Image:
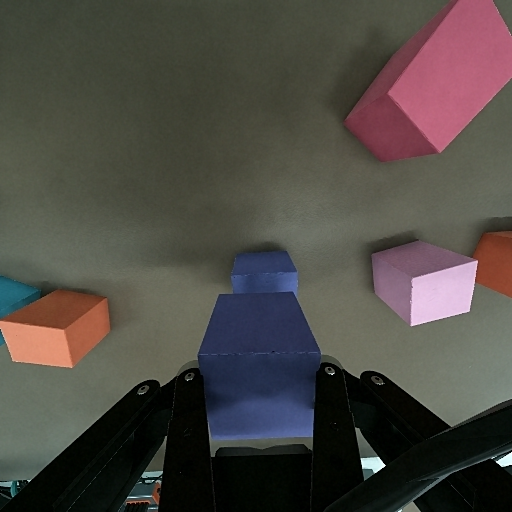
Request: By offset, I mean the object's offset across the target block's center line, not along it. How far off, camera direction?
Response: 3.5 mm too far from the camera.
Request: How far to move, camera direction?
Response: 3.5 mm toward the camera.
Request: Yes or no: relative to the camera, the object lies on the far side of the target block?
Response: Yes
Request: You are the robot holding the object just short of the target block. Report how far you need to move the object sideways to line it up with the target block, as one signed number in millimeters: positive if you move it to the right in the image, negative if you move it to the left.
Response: +9.2 mm
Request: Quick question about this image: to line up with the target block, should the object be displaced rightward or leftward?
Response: It should be displaced rightward.
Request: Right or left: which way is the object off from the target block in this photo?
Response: It's off to the left.
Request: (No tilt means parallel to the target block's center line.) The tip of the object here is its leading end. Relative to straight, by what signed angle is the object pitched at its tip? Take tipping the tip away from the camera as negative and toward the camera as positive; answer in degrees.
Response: -7°
